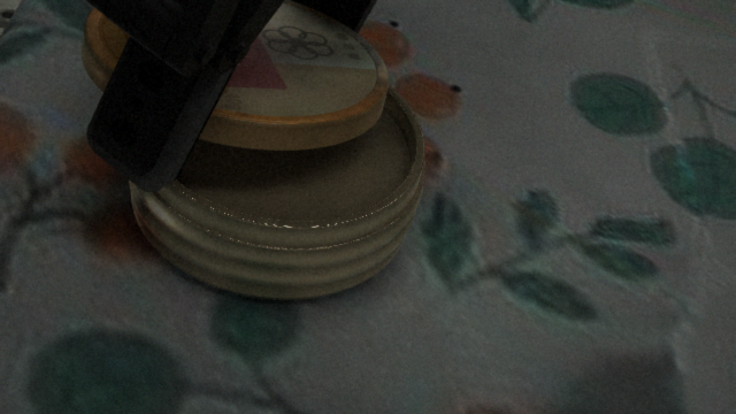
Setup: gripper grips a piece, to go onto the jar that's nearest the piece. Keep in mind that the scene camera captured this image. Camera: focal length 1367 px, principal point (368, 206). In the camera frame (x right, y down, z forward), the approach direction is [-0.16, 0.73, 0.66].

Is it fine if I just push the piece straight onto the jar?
No. Swing the piece's tail end 4° left and 11° to the near side, pivoting on its lower end. Move the piece 13.3 mm right and 8.1 mm to the near side. Then push it straight on.
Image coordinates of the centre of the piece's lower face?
(235, 73)
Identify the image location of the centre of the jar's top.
(282, 127)
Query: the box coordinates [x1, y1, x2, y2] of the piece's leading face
[81, 6, 382, 151]
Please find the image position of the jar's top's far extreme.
(291, 43)
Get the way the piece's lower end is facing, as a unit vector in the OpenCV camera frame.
[-0.22, 0.84, 0.50]
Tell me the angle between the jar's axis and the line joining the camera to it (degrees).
51
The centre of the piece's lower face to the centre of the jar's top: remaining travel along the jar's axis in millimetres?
8.4 mm
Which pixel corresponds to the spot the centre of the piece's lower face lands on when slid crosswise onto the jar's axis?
(286, 100)
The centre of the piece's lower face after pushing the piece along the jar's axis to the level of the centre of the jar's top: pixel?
(232, 100)
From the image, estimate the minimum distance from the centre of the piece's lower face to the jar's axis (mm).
15.5
